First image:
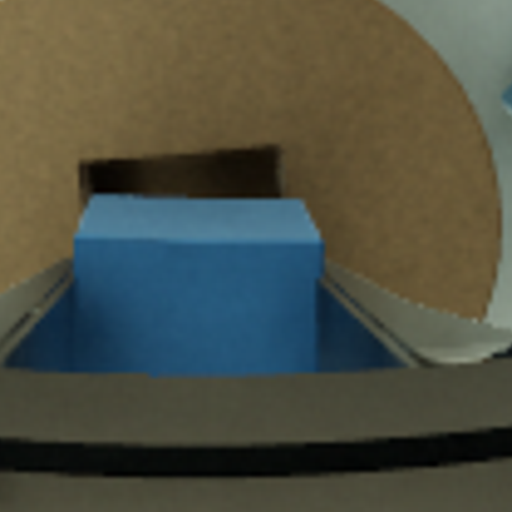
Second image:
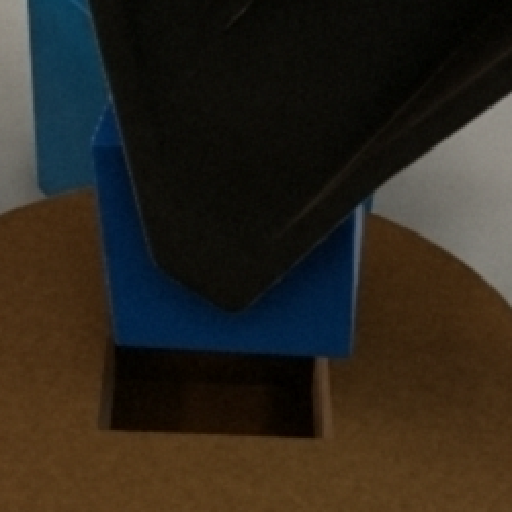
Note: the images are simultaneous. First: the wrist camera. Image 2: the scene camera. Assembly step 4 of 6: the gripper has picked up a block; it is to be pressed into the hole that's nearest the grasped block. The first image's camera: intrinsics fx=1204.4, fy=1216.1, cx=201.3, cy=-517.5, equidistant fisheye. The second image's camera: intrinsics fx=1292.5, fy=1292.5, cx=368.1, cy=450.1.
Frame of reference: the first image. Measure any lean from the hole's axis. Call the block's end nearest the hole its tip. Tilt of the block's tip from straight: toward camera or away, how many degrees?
Away, 5°
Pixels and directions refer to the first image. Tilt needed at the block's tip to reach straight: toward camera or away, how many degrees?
Toward, 5°
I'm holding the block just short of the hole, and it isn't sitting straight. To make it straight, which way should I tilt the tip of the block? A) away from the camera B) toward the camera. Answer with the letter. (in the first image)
B
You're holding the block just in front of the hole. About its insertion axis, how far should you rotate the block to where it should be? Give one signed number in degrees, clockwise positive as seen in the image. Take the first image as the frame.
-7°
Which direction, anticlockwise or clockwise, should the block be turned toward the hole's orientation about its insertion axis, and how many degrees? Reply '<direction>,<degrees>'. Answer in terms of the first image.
anticlockwise,7
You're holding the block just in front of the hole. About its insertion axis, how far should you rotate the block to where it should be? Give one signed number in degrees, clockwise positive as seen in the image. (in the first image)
-7°
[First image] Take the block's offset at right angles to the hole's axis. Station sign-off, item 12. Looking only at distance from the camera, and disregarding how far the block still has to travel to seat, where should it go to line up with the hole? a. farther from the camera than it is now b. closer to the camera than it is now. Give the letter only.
b
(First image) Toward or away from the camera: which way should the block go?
Toward the camera
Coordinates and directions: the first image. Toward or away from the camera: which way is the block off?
Away from the camera
